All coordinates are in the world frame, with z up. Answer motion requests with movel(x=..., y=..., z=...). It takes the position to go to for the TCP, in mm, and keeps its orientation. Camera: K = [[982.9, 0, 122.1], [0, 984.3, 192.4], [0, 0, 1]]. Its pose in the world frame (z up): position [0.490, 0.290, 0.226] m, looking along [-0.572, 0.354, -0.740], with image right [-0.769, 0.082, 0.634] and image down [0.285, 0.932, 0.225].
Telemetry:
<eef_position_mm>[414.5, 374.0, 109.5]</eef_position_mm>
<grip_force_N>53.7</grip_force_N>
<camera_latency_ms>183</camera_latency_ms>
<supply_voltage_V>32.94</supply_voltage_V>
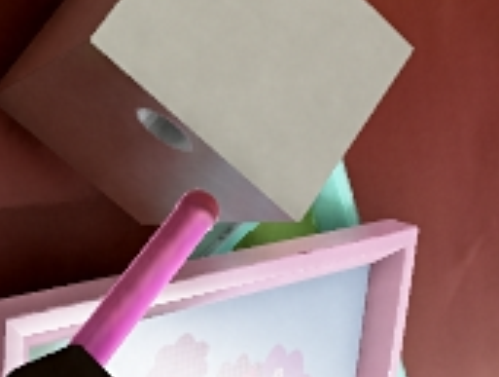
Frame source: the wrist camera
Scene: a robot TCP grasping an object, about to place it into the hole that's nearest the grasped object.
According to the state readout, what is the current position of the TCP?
[414.5, 374.0, 109.5]
